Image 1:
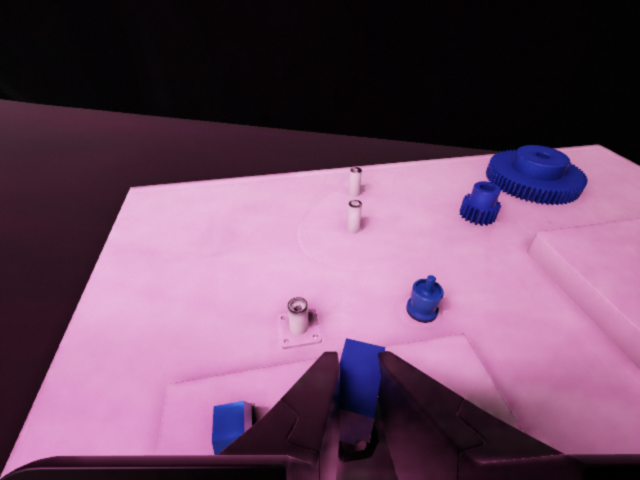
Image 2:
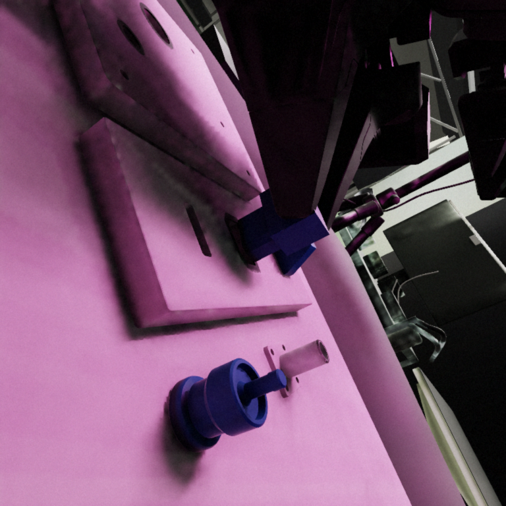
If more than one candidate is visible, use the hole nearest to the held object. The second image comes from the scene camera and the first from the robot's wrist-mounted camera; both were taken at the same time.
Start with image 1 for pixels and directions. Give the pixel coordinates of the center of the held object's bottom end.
(354, 416)

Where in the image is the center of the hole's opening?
(351, 420)

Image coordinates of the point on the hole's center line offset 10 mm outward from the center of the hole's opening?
(353, 407)

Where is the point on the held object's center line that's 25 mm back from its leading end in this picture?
(358, 377)

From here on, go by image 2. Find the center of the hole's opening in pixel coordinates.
(241, 241)

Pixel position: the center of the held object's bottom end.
(245, 238)

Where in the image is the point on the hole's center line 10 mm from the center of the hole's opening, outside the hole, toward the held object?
(265, 228)

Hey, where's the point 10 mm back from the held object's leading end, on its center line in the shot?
(270, 225)

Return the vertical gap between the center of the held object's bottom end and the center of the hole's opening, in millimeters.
2 mm

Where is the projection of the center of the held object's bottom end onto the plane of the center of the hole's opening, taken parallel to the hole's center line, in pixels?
(240, 241)

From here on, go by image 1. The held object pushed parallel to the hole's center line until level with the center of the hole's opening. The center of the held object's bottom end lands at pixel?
(353, 419)

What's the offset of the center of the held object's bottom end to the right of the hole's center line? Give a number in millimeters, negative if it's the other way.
1

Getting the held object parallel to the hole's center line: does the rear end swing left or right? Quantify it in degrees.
Right, 1°

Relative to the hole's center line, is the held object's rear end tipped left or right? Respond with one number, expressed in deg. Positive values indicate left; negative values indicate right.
1

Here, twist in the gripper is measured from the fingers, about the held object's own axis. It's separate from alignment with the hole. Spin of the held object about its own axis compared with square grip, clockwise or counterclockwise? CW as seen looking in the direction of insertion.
Clockwise

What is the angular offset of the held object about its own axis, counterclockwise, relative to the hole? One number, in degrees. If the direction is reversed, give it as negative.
-27

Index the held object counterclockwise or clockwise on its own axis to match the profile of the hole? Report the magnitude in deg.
Counterclockwise, 27°
